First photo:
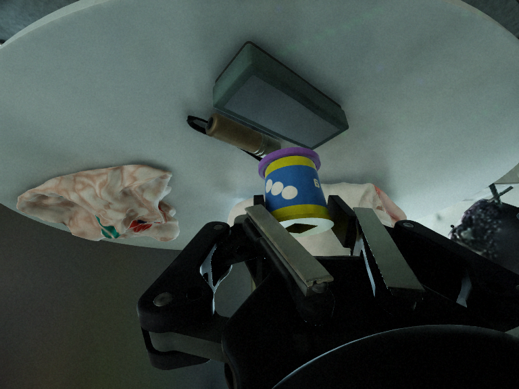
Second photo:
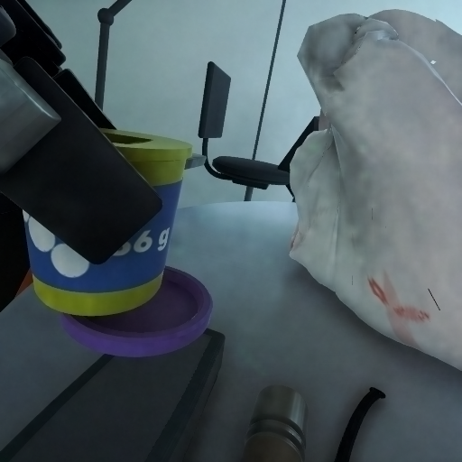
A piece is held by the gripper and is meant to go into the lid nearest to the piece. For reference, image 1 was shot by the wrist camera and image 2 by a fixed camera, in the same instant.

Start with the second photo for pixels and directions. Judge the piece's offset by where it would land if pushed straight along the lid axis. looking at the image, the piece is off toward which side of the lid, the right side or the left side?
the left side
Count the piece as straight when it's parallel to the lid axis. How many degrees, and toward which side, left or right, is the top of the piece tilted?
2 degrees, left
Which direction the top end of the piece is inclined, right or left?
It is inclined to the left.
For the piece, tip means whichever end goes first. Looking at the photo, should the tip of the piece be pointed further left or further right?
It should be pointed further left.
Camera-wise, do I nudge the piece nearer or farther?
farther
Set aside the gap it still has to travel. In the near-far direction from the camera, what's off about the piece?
It's too near the camera.
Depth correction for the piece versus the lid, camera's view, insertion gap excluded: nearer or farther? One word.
farther
